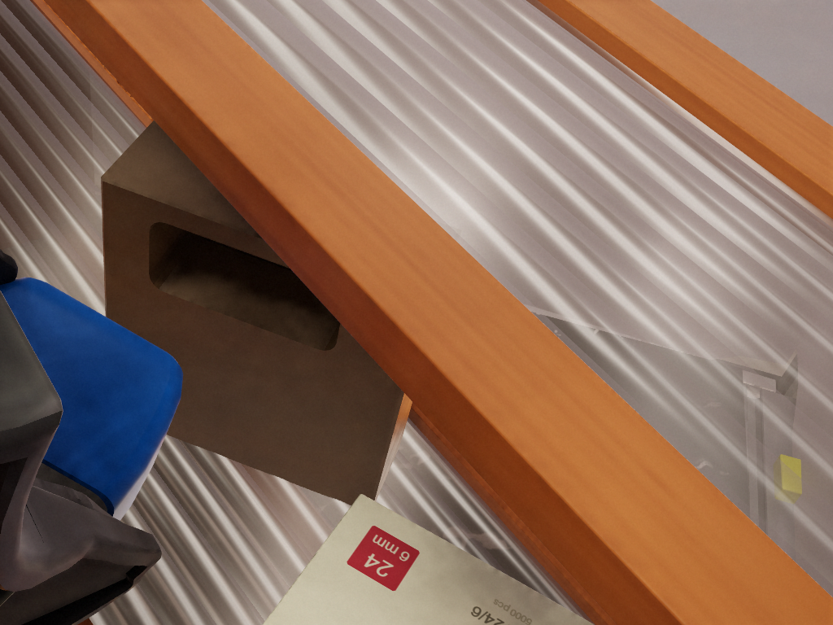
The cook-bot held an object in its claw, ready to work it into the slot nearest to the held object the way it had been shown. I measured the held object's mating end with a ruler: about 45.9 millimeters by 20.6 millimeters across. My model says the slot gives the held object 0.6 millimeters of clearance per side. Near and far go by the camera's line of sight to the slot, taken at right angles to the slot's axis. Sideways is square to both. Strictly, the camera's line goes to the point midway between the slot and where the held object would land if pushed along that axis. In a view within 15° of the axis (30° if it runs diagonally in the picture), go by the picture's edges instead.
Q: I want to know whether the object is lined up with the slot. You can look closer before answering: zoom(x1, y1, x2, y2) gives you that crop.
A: zoom(0, 0, 490, 490)
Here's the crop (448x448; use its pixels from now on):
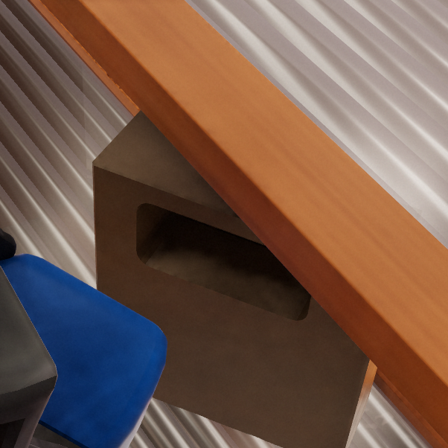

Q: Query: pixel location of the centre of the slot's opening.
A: [223, 263]

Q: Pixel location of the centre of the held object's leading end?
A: [91, 311]

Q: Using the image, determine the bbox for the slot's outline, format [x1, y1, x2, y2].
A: [136, 198, 317, 324]

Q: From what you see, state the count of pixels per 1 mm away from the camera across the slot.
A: 2.7

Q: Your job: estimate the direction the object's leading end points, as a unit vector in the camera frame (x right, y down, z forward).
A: [0.32, -0.61, 0.73]

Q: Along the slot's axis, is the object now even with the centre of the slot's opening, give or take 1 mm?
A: No

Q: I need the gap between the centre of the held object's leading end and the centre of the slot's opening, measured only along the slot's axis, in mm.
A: 34

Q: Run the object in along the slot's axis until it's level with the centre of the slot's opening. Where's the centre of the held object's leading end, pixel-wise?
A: [163, 219]

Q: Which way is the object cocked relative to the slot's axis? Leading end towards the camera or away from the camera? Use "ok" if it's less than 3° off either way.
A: ok

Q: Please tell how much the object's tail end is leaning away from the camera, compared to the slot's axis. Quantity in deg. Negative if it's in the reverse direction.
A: -1.2

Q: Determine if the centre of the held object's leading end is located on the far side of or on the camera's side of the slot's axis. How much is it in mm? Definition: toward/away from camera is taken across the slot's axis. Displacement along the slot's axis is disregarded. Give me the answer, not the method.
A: 1 mm to the camera's side

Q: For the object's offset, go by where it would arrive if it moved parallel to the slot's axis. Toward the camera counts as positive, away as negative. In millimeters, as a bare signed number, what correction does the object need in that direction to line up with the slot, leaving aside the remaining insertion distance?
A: -1

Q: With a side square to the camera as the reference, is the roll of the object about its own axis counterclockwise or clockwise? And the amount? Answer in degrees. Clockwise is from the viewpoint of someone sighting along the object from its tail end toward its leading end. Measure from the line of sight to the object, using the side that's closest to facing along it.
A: 14.1° counterclockwise

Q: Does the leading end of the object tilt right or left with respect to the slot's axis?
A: Right

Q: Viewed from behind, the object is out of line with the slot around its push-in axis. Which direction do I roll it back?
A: Counterclockwise
